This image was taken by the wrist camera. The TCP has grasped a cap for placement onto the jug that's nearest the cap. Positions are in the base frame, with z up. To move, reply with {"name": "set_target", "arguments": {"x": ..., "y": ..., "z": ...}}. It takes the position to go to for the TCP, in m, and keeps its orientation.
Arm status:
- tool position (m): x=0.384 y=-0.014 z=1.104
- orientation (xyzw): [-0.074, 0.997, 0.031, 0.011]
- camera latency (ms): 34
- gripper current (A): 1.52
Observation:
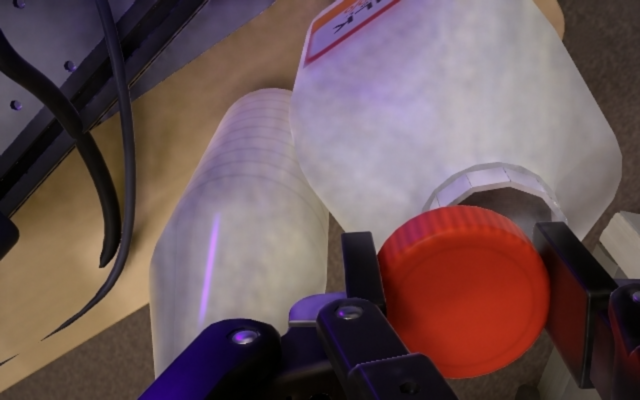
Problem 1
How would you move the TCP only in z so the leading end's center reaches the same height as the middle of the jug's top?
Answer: {"name": "set_target", "arguments": {"x": 0.384, "y": -0.014, "z": 1.099}}

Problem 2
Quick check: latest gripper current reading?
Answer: 1.52 A
